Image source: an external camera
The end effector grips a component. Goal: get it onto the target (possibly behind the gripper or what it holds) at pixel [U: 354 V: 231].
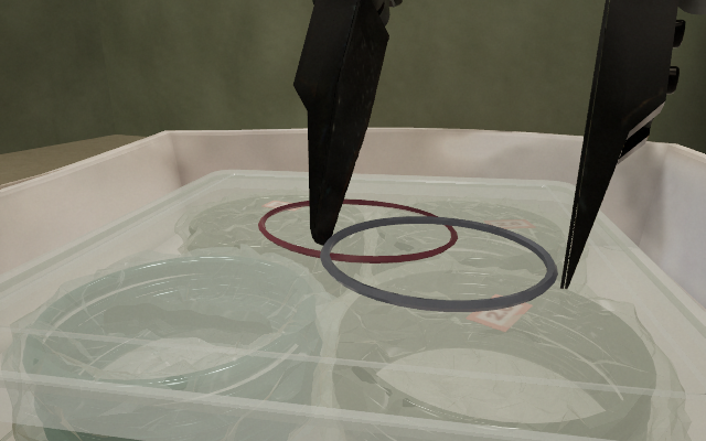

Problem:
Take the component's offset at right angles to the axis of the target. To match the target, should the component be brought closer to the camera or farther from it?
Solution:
Farther
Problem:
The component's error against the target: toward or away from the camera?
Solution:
Toward
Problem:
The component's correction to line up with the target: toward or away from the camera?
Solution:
Away
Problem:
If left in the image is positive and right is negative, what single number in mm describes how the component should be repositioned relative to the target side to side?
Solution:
+20 mm
